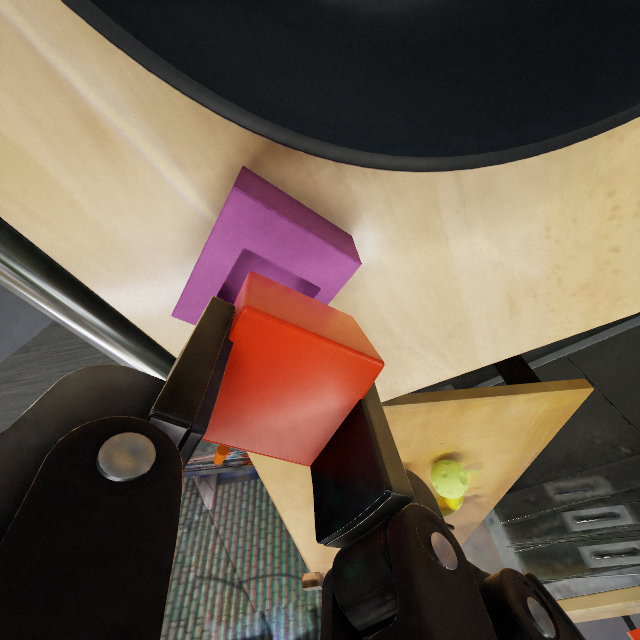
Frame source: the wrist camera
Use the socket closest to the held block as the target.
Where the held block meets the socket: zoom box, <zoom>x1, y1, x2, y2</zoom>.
<zoom>110, 120, 470, 480</zoom>
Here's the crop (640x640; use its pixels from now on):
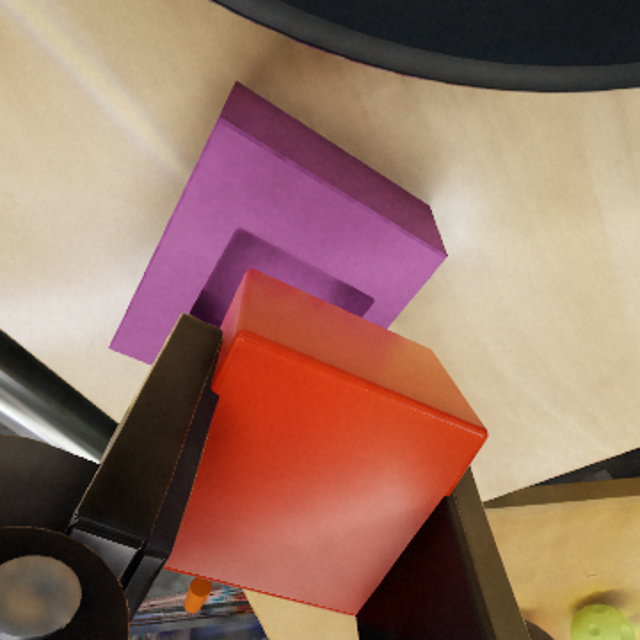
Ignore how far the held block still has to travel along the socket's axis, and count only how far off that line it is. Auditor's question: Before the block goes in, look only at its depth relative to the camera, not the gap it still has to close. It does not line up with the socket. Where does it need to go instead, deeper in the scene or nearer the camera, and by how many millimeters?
Deeper in the scene, 11.8 mm
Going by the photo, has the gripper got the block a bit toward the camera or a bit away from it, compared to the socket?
A bit toward the camera, 11.8 mm.
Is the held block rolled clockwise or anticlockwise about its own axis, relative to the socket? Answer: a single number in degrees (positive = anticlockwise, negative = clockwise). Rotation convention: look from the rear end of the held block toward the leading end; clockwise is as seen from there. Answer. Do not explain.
4
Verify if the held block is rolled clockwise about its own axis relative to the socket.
No
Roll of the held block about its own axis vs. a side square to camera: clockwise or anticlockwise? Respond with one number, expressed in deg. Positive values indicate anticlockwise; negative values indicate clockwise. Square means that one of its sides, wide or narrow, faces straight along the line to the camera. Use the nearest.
-31
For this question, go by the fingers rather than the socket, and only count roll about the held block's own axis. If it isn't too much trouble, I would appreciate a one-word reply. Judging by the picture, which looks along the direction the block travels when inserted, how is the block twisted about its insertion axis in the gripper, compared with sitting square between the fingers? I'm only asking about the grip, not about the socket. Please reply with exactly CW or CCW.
CCW
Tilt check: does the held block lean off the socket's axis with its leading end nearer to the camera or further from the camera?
Further
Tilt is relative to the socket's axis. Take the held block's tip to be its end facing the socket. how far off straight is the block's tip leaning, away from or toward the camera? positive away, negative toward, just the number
+17°
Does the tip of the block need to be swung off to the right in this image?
Yes.
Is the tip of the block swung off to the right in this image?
No.
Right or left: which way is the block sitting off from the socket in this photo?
right
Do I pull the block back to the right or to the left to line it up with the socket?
left
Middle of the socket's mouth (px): (273,320)
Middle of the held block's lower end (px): (301,395)
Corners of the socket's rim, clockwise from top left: (237,225), (376,299), (301,393), (173,340)
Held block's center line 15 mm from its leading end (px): (307,445)
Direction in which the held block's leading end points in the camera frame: [-0.17, -0.40, 0.90]
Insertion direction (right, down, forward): [-0.07, -0.64, 0.77]
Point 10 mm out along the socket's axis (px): (270,347)
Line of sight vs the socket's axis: 36 degrees
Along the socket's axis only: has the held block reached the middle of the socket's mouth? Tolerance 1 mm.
No
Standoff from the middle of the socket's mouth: 36.4 mm
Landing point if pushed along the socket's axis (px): (306,278)
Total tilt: 17 degrees
